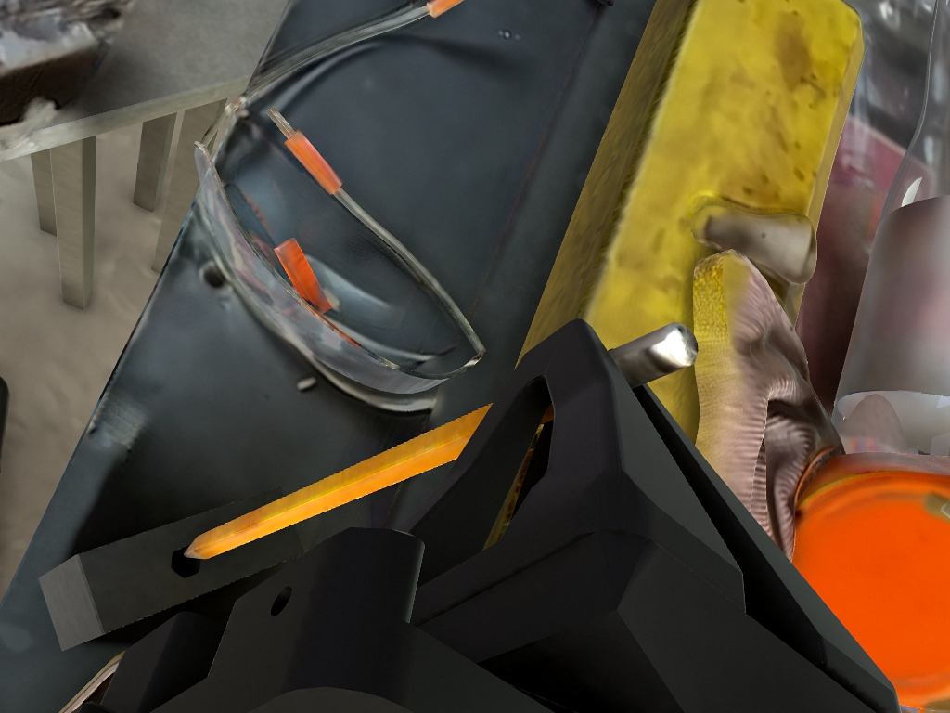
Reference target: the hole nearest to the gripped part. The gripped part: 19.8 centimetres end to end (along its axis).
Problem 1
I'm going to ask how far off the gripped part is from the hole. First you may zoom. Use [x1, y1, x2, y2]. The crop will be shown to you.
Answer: [140, 520, 240, 620]
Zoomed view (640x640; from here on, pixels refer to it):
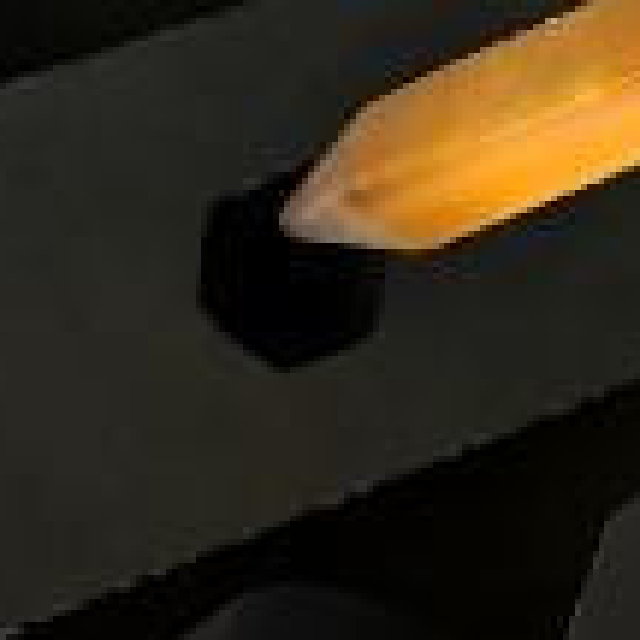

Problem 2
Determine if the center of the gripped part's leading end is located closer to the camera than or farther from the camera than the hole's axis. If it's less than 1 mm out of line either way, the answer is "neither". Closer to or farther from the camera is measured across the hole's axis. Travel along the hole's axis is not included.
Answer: neither

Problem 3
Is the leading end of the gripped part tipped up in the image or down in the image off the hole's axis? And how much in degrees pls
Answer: Up, 1°

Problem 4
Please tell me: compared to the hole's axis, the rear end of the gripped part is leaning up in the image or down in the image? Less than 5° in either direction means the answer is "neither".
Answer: neither

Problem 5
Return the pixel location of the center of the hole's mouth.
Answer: [294, 266]

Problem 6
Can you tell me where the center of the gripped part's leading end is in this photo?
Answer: [284, 225]

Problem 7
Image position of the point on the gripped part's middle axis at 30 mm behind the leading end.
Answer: [549, 113]

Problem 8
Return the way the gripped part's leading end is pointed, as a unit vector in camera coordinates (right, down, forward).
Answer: [-0.62, 0.32, 0.71]

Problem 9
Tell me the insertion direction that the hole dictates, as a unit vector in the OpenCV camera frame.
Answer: [-0.62, 0.35, 0.70]

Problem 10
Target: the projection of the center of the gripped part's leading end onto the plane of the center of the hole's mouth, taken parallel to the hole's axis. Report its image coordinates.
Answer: [270, 232]
